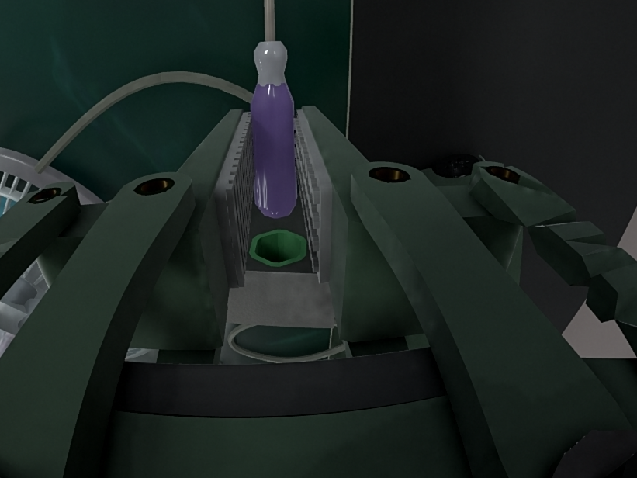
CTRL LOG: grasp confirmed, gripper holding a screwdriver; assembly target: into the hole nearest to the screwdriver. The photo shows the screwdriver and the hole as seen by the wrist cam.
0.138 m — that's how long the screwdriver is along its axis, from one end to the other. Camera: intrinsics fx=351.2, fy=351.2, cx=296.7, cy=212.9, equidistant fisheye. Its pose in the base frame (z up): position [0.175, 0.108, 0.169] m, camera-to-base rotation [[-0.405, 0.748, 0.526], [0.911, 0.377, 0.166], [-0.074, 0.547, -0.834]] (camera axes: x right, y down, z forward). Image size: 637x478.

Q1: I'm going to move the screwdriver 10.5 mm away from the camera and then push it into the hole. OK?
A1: Not yet. Tilt the screwdriver's tail end 8° toward the camera, pivoting on its leading end. Then make that move, and slide it straight in.

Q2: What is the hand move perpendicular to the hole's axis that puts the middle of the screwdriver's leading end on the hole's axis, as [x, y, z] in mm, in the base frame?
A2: [0.6, -1.4, -10.4]

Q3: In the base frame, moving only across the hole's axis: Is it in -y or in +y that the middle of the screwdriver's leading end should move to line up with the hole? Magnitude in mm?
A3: -y, 1.4 mm

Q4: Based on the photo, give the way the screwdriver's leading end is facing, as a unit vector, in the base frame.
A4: [0.89, 0.43, 0.13]

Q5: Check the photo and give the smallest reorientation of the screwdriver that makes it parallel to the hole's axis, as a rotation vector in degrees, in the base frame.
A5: [-3, 7, -2]
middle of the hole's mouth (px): (278, 246)
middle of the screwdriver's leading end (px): (277, 212)
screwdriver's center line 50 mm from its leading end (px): (271, 76)
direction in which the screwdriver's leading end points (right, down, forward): [0.02, 0.90, 0.43]
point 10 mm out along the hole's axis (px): (277, 228)
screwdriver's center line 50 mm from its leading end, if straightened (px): (273, 79)
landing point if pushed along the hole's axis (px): (279, 262)
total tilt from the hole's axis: 8°
